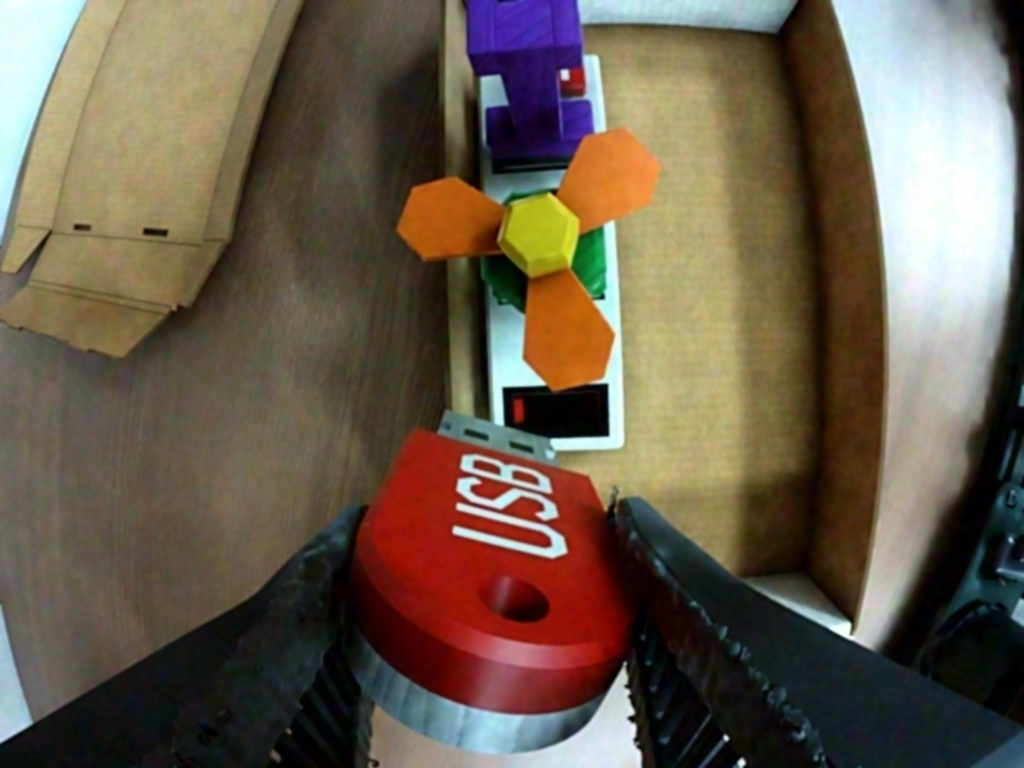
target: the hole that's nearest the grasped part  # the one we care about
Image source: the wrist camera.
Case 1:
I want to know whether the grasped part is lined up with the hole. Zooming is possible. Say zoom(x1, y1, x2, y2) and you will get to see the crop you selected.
zoom(250, 258, 760, 768)
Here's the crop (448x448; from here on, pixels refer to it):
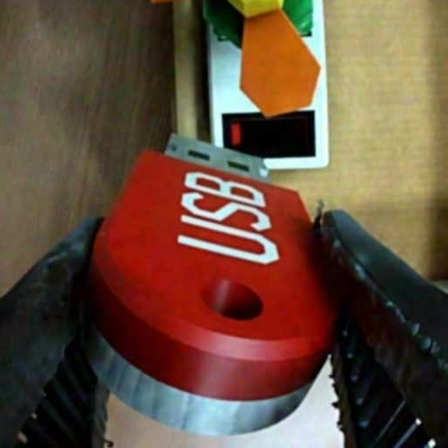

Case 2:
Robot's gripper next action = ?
Swing the grasped part's rear end 8 degrees left and 7 degrees up in the image, pivoting on its leading end. Turn it 20 degrees counterclockwise, as seen from its rear end. Shift the grasped part 18.3 mm right and 3.2 mm up in the image. Then push it straight in.

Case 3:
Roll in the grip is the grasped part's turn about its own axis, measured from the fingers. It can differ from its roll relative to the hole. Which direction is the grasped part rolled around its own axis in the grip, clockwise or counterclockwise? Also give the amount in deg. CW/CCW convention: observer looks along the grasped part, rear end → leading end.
18 degrees clockwise
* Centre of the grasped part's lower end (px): [213, 161]
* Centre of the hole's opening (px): [268, 135]
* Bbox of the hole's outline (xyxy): [225, 114, 312, 155]
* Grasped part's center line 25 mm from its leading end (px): [212, 187]

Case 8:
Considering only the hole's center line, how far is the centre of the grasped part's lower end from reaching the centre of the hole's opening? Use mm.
Hard to tell when looking along the axis: about 39 to 61 mm. A look from the side would settle it.
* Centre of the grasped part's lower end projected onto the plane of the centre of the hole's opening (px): [229, 141]
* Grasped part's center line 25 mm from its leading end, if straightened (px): [200, 177]
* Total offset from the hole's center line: 18.6 mm
